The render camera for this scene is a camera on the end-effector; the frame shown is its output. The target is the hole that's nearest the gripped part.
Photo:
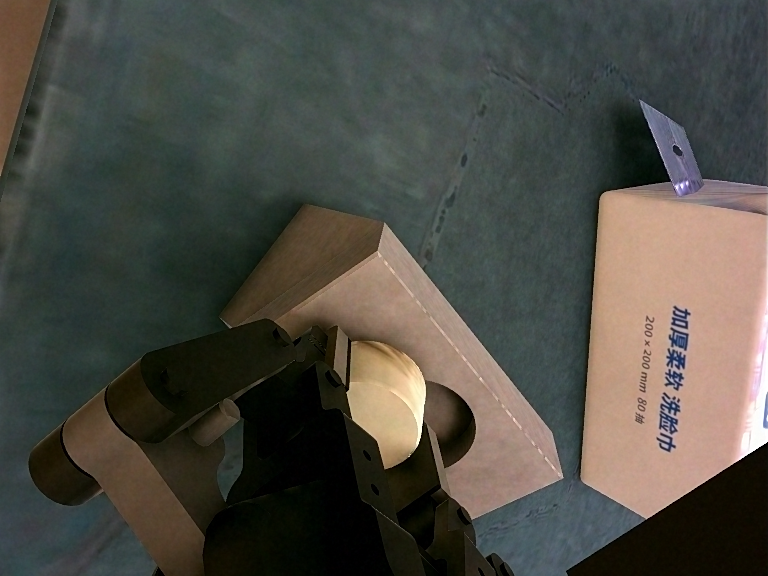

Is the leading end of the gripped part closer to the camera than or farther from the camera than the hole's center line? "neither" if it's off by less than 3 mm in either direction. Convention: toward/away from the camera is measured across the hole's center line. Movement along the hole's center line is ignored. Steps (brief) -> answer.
Leading end at [368, 388], hole at [415, 428]
Gap along the axis ≈ 3.0 mm
Pushed straight in, it lands at [369, 383]
Its miss has a component of 38.5 px closer to the camera
Scale that way ≈ 2.29 px/mm
Offset = 38.5 / 2.29 = 16.8 mm
Answer: Closer
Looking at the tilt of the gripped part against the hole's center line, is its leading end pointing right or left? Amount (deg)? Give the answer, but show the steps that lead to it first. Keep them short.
Leading end at [368, 388]
10 mm back along its center line: [364, 407]
If it were straight, that would be at [365, 407]
The difference has a component of 0.4 px left
At about 3.09 px/mm, that's 0.4 / 3.09 = 0.1 mm
Its rear end leans asin(0.1 / 10) = 1° that way, so its leading end points right
Answer: Right, 1°
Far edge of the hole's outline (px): [409, 472]
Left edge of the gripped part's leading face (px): [312, 381]
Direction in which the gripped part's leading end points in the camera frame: [0.11, -0.46, 0.88]
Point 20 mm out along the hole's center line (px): [413, 469]
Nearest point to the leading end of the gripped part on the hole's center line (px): [415, 433]
